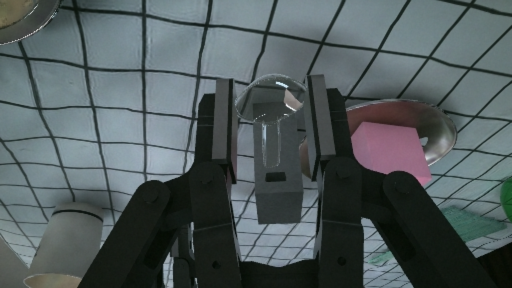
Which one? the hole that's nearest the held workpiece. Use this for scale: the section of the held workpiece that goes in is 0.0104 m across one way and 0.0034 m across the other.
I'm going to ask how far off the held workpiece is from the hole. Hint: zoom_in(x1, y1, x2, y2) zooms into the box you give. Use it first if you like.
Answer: zoom_in(210, 120, 310, 220)
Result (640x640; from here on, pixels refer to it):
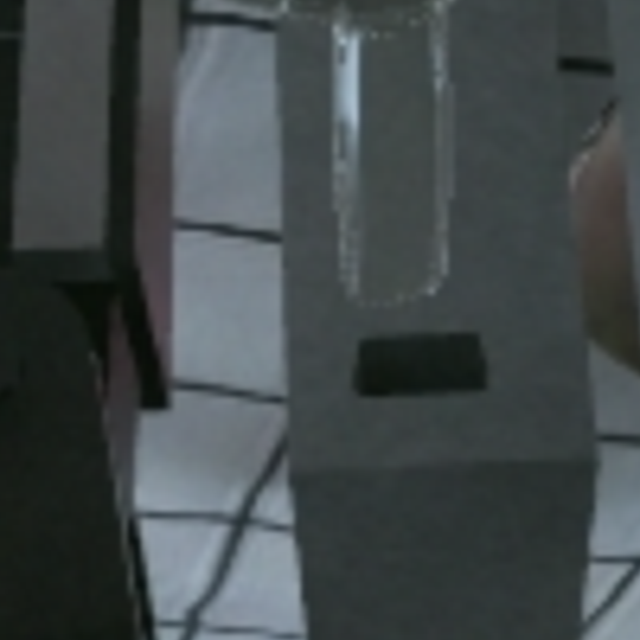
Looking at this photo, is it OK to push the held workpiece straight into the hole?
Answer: Not yet. Tilt the held workpiece's back end 15.4° farther from the camera, pivoting on its leading end. Turn it 7.5° clockwise, as seen from its back end. Move the held workpiece 2.6 mm right and 5.8 mm closer to the camera. Then slide it straight in.
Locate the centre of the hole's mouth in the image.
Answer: (420, 364)
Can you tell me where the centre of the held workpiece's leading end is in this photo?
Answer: (393, 291)
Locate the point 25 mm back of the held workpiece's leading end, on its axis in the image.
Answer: (392, 222)
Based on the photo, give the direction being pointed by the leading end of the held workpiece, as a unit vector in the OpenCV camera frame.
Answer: [0.04, 0.32, 0.95]
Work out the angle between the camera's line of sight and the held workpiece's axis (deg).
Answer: 15.6
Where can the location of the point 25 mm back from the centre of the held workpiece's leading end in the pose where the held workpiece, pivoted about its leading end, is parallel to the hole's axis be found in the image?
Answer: (389, 160)
